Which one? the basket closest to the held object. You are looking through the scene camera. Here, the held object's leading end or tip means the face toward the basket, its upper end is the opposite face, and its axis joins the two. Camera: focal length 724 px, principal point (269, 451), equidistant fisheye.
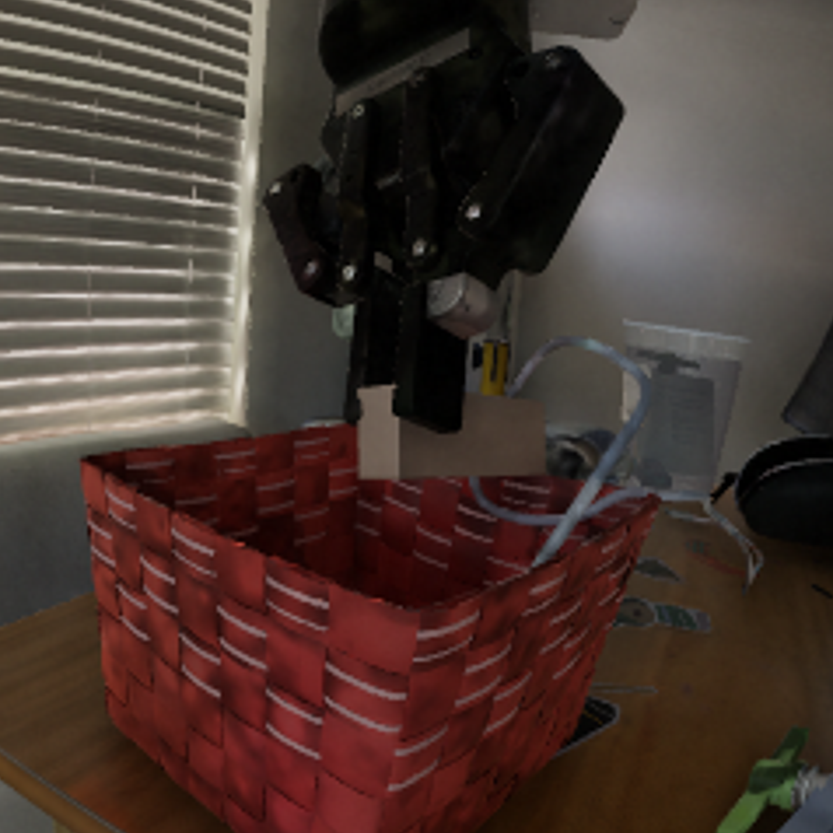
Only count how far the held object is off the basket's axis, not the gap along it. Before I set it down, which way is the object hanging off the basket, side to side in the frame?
Right
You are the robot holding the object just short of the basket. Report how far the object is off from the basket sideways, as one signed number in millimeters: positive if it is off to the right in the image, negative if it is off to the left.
+25 mm
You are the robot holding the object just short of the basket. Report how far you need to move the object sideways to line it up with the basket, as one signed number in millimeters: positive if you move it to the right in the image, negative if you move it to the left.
-25 mm
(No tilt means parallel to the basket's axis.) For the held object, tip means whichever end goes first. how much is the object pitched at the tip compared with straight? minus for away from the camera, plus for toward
+13.4°
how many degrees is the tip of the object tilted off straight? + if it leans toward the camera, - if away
+13.4°
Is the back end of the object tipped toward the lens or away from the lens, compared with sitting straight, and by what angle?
Away from the lens, 13.4°
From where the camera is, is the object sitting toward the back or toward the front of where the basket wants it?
back
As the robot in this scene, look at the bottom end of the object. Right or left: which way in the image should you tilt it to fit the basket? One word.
left
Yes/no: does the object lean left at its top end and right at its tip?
yes
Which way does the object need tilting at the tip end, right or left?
Left
